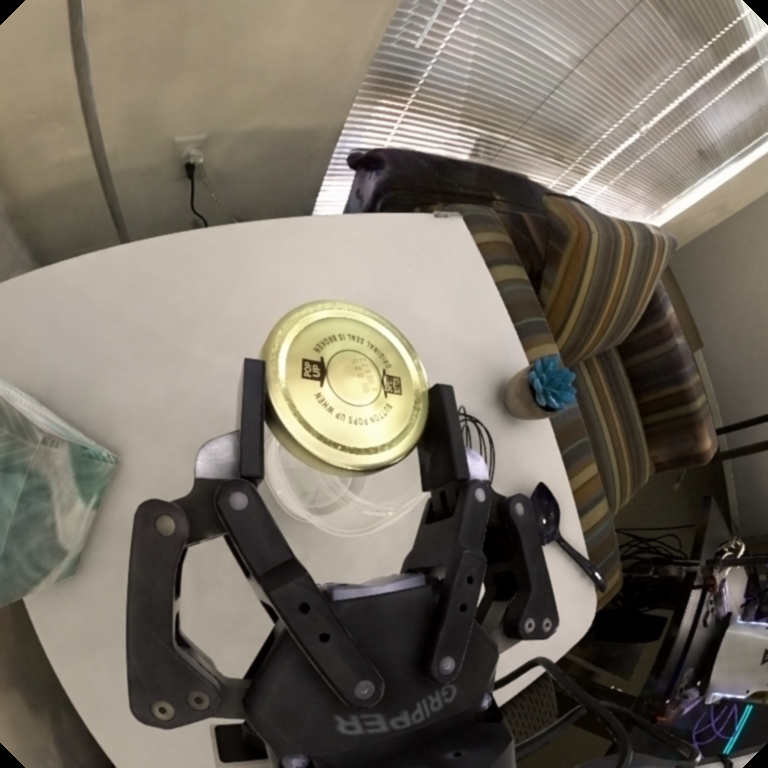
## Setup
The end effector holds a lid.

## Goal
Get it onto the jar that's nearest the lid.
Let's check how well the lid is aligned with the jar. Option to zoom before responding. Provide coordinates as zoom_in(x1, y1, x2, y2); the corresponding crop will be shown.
zoom_in(170, 260, 570, 660)
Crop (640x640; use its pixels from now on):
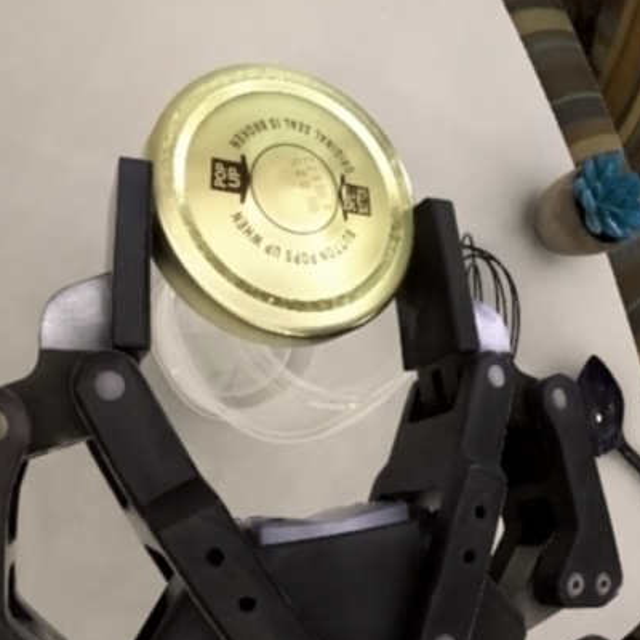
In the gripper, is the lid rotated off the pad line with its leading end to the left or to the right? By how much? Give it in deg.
3° left
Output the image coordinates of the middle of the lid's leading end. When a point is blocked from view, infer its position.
[277, 204]
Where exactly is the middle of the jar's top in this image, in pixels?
[349, 290]
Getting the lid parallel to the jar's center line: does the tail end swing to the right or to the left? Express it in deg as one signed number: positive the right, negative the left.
-9
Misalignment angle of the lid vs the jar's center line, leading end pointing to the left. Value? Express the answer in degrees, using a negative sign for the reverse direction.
9
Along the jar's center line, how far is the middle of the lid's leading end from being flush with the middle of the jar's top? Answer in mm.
13.5 mm
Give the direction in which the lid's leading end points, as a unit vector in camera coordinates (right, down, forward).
[-0.50, 0.39, 0.77]
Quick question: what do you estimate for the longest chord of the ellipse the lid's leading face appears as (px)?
285
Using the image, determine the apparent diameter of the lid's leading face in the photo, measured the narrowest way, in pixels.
239
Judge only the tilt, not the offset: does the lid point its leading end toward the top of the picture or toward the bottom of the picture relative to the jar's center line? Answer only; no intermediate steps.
down
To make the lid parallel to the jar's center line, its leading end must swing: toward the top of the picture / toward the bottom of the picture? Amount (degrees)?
8° up
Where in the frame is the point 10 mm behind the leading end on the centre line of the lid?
[296, 186]
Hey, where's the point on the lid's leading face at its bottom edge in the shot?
[282, 348]
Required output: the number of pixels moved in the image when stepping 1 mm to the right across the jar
3.6
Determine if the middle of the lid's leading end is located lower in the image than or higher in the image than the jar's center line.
higher
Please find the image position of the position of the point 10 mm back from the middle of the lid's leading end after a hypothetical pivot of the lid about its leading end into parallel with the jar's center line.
[290, 191]
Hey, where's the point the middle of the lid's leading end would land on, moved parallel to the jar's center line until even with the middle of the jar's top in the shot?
[263, 219]
